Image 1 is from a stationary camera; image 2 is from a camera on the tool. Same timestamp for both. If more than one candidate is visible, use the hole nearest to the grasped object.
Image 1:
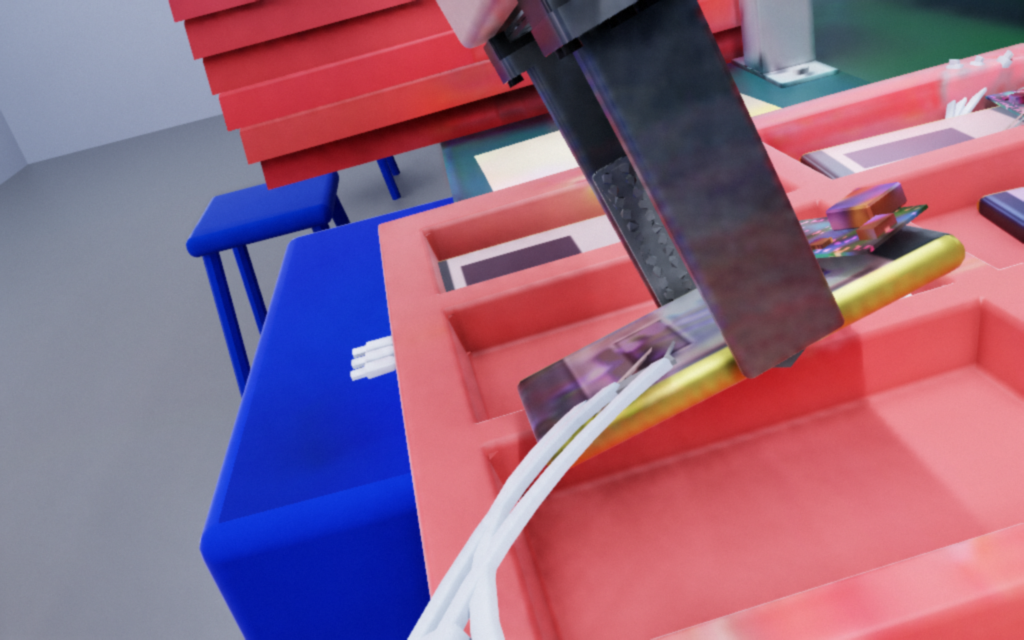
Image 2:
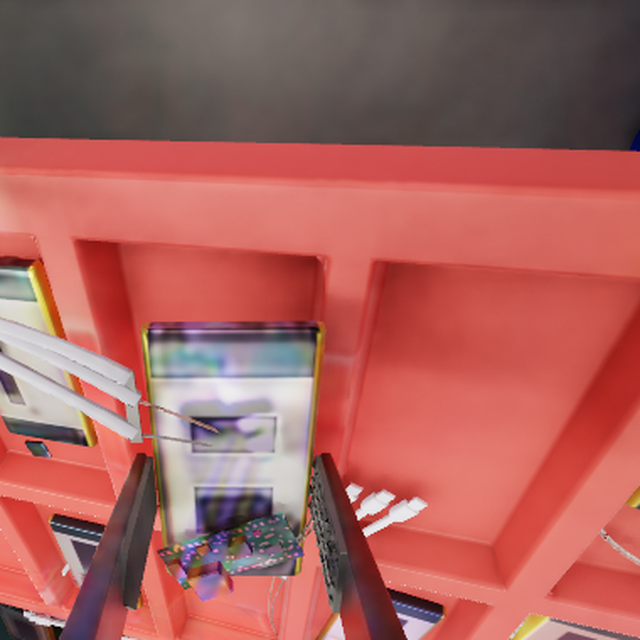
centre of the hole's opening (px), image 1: [807, 449]
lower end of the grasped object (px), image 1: [722, 346]
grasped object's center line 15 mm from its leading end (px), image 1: [701, 299]
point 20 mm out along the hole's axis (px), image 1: [802, 388]
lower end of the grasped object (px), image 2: [233, 457]
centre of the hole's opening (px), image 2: [207, 424]
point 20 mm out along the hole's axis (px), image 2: [194, 457]
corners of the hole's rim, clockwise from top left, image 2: [72, 236], [329, 257], [295, 546], [143, 513]
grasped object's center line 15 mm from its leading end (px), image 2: [233, 483]
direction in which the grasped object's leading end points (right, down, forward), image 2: [0.03, -0.52, 0.85]
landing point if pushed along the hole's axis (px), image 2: [249, 410]
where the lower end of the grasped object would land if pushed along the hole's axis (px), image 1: [732, 426]

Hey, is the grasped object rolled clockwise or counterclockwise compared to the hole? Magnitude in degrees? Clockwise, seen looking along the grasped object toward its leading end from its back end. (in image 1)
0°

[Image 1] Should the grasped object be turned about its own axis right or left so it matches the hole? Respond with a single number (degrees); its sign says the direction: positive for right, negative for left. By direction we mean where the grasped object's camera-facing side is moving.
0

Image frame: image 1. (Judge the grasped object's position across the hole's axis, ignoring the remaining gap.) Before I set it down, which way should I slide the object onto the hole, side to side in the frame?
Right

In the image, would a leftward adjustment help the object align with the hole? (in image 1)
No

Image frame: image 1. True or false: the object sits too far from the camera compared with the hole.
True

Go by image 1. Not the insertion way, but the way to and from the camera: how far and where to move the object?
12.6 mm closer to the camera

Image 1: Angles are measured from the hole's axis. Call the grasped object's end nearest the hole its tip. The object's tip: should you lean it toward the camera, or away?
away

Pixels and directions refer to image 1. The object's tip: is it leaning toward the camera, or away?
toward

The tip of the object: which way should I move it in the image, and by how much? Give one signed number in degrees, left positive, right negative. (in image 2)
-10°

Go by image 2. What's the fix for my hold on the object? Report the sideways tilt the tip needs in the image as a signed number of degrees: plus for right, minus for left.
10°
